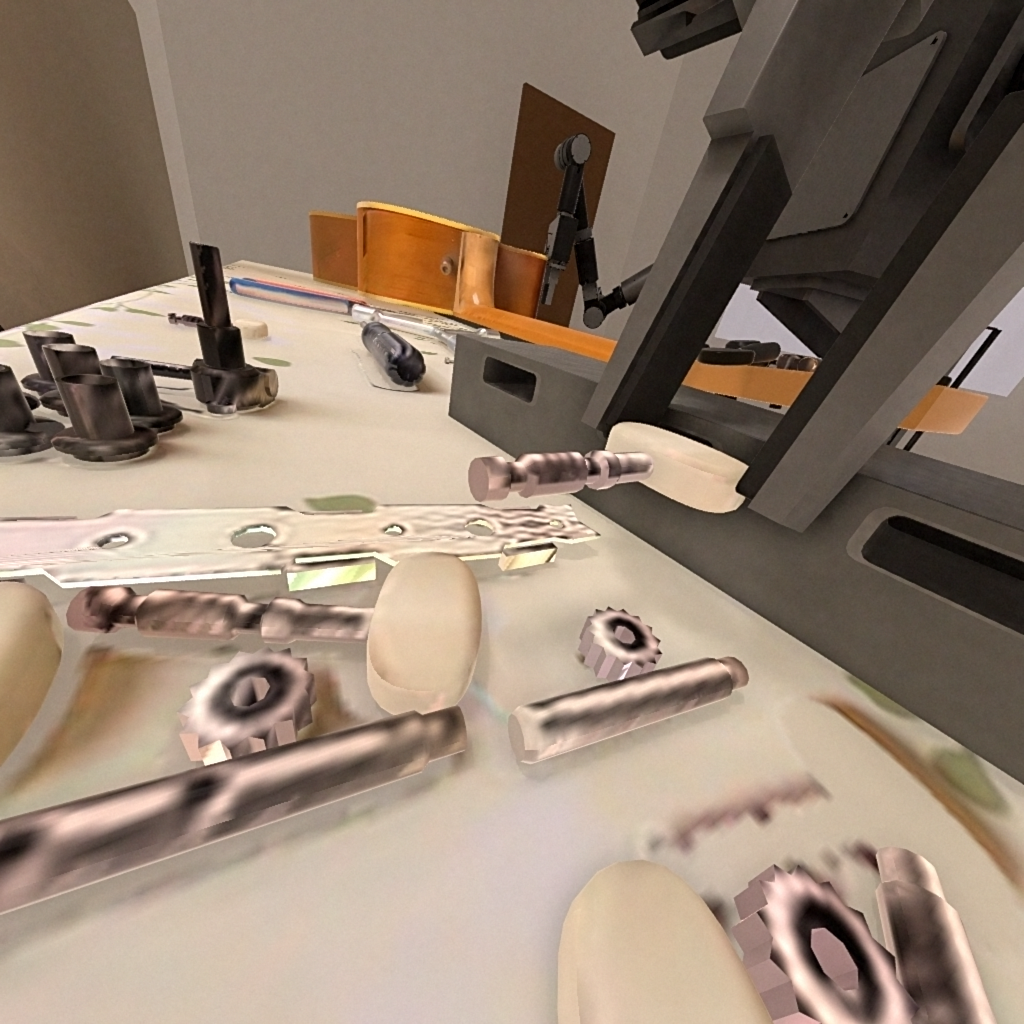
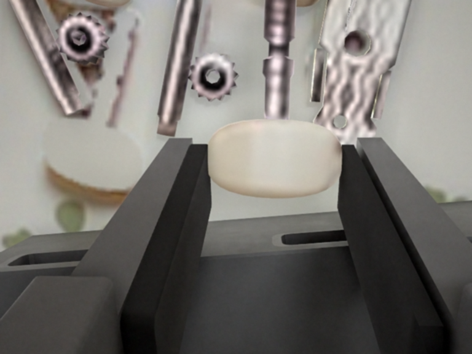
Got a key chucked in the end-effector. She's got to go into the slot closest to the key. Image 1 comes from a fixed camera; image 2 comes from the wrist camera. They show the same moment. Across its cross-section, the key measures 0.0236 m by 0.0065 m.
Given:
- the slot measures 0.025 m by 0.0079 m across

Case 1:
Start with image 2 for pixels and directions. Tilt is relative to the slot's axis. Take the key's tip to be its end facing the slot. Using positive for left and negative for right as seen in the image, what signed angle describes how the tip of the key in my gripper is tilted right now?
6°
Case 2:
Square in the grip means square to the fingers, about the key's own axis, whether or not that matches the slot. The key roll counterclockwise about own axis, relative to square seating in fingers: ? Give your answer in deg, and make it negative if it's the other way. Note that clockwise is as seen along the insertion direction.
2
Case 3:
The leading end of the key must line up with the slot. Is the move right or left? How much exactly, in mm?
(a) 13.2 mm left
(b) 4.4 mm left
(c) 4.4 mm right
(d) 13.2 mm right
d
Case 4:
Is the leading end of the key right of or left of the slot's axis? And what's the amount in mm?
left, 13.2 mm
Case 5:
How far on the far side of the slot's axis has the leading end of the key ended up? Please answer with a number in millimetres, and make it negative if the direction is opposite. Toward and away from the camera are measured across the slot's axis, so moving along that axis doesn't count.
-3.2
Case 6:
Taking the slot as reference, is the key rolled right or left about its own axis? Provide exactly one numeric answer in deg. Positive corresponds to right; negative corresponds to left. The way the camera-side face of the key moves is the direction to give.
1
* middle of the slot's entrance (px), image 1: [651, 439]
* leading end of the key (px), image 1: [695, 460]
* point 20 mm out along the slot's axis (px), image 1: [589, 446]
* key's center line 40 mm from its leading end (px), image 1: [492, 478]
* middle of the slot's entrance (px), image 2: [350, 234]
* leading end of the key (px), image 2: [272, 196]
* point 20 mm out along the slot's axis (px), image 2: [343, 123]
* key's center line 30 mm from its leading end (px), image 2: [277, 21]
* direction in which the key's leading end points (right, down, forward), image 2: [-0.02, 0.99, 0.12]
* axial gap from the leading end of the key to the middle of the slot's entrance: 8.4 mm
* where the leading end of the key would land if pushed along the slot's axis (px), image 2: [276, 243]
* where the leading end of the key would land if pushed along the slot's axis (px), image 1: [716, 456]
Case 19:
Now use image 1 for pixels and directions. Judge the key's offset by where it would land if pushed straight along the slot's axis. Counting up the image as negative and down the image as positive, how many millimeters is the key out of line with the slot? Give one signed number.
+4.9 mm
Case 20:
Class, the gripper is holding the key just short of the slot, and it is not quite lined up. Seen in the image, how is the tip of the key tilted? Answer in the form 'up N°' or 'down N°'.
down 3°
